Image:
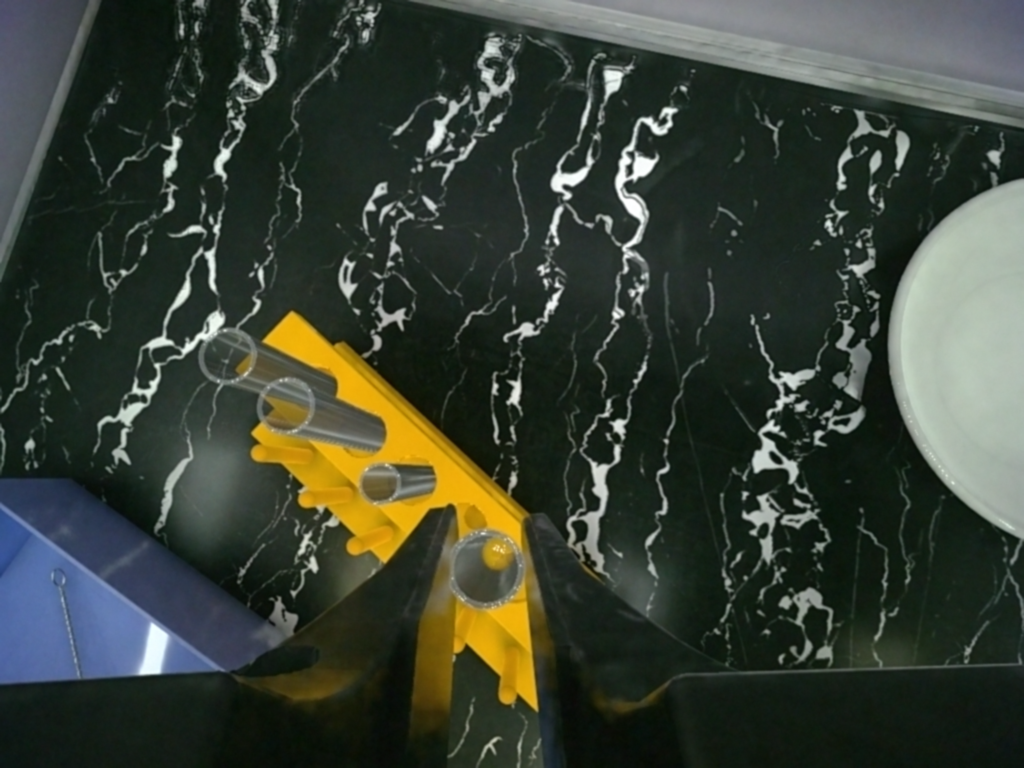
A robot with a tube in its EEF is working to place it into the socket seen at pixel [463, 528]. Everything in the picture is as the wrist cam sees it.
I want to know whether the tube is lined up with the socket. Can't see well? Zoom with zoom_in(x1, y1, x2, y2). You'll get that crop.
zoom_in(380, 450, 590, 660)
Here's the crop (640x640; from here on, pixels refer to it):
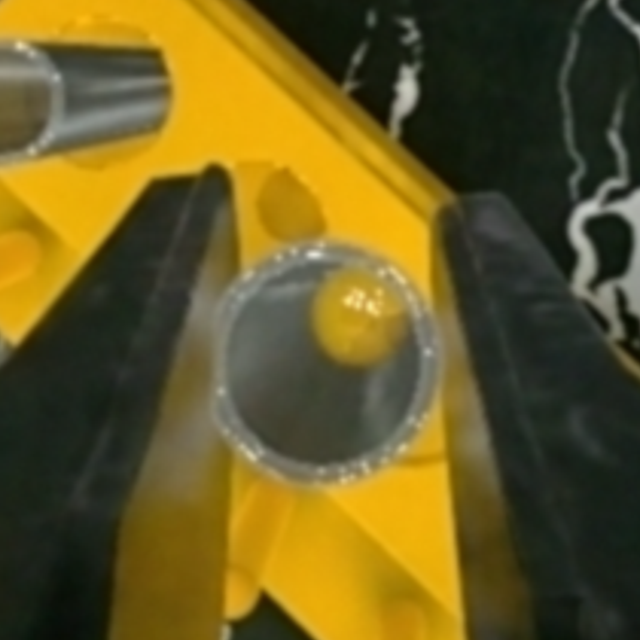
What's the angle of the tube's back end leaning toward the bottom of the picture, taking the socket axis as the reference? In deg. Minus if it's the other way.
-6
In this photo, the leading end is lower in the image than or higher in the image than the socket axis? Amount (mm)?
8 mm lower
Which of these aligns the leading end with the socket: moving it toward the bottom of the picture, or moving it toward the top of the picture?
up
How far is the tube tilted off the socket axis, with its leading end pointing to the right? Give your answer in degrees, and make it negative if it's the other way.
-2
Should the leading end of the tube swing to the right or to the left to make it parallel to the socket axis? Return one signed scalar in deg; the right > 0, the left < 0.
2
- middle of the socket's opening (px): (253, 238)
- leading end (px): (362, 314)
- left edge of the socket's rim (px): (179, 238)
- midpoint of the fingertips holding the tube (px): (326, 170)
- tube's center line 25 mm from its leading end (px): (358, 318)
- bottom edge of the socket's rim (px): (252, 314)
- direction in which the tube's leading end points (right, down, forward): [0.00, 0.23, 0.97]
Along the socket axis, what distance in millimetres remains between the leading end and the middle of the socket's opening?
Hard to tell from nearly end-on: about 6 to 37 mm. A side view would settle it.
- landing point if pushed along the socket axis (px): (369, 296)
